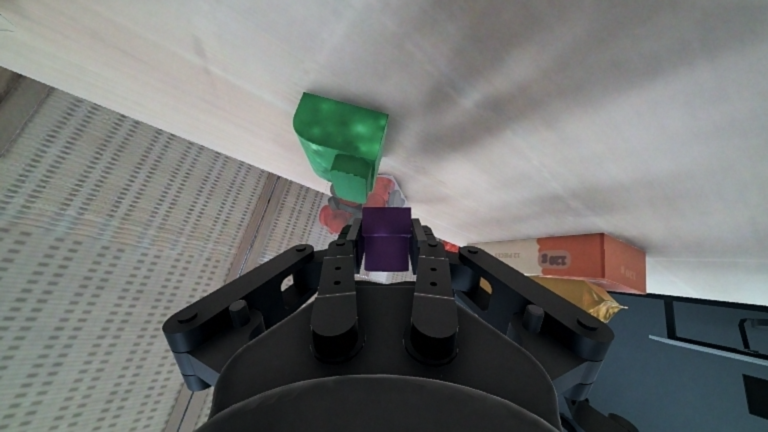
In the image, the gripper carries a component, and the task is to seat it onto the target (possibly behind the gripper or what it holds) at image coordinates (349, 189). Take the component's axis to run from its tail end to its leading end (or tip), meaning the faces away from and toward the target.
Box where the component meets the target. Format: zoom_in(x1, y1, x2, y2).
zoom_in(260, 120, 460, 320)
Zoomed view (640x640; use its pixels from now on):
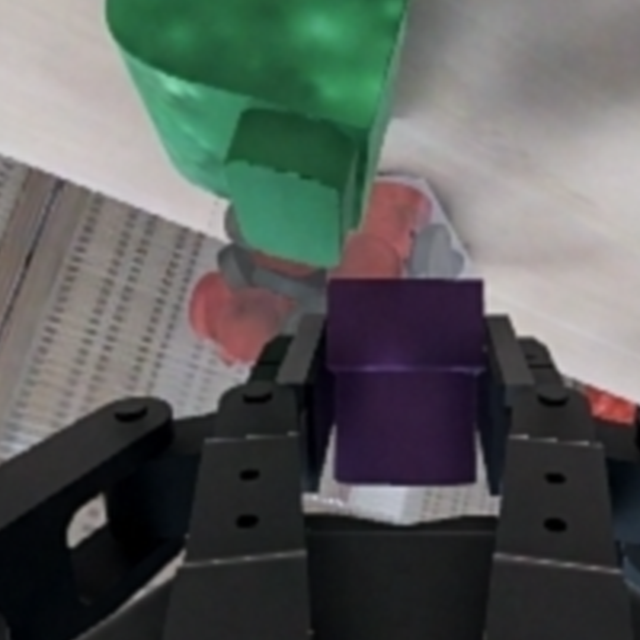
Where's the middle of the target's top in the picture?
[287, 223]
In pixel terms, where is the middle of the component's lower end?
[405, 305]
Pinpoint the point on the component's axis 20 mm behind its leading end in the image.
[405, 391]
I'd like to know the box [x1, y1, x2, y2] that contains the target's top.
[221, 164, 343, 267]
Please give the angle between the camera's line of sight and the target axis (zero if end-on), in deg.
70.3
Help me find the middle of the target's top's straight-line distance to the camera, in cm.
18.2 cm
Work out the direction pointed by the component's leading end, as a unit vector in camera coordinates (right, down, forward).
[0.01, -0.99, 0.17]
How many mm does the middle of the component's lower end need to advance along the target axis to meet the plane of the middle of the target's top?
14.1 mm
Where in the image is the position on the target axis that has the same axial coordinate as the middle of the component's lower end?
[271, 276]
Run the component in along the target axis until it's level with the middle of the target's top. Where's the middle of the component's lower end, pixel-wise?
[419, 251]
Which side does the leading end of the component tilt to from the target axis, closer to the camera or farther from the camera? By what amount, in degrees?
4.5 degrees closer
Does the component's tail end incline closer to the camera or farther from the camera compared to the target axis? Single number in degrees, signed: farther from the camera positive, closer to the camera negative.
4.5
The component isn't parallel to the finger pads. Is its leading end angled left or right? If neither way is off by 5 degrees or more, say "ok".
ok
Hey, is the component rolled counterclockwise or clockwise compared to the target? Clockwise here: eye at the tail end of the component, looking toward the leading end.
counterclockwise
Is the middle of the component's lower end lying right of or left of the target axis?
right
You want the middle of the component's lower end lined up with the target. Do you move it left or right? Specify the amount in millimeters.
32.6 mm left
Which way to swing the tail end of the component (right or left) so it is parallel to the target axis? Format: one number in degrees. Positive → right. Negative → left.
-13.6
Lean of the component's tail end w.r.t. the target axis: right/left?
right
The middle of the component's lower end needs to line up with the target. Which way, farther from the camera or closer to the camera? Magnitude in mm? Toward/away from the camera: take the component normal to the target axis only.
Can't tell exactly from this view: probably between 3.0 mm farther and 13.0 mm farther. A closer look or another angle would help.
